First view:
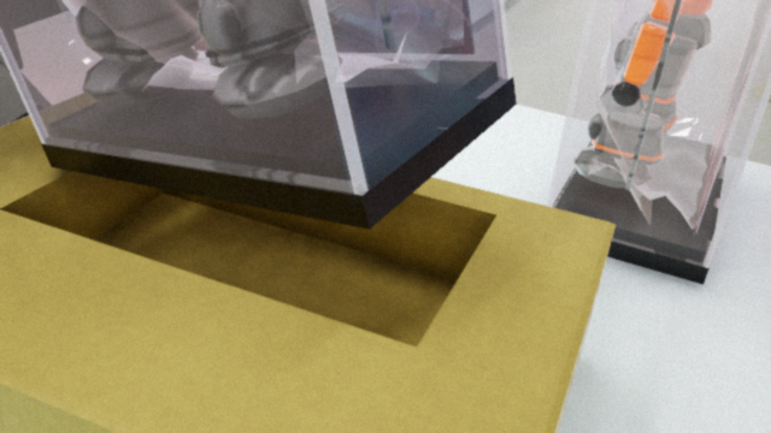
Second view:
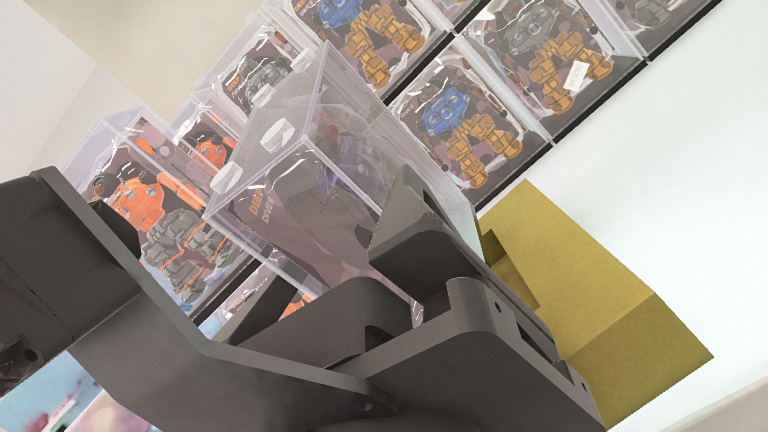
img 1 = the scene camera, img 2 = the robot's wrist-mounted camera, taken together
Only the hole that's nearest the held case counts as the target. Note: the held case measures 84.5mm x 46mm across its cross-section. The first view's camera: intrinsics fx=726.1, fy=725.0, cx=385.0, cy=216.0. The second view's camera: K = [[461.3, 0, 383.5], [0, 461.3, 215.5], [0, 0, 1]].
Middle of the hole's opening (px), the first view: [258, 212]
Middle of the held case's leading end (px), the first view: [268, 137]
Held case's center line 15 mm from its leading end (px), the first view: [247, 64]
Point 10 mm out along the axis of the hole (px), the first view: [257, 167]
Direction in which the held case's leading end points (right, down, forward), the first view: [0.19, 0.86, 0.47]
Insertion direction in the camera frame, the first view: [-0.07, 0.86, 0.50]
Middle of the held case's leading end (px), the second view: [448, 282]
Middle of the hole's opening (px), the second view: [475, 290]
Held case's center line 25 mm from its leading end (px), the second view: [418, 253]
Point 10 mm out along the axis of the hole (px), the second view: [461, 278]
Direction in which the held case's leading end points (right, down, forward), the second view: [0.63, 0.60, 0.49]
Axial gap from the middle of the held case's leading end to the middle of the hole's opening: 13.7 mm
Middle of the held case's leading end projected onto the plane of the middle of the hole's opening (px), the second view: [467, 299]
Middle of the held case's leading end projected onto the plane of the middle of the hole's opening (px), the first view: [269, 198]
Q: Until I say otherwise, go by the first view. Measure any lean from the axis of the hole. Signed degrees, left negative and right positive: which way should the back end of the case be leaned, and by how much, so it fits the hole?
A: +15°
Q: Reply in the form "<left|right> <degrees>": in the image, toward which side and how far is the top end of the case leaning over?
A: left 15
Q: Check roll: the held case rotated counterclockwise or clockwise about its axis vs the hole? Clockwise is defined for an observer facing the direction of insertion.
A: Clockwise
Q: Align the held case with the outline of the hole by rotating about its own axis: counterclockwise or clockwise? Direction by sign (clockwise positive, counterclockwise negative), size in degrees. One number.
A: -12
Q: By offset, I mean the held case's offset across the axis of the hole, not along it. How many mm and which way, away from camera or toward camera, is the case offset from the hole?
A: 5.4 mm away from the camera.
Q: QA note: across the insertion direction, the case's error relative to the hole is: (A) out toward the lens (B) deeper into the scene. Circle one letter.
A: B
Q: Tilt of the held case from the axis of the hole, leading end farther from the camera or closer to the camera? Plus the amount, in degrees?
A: 4° closer
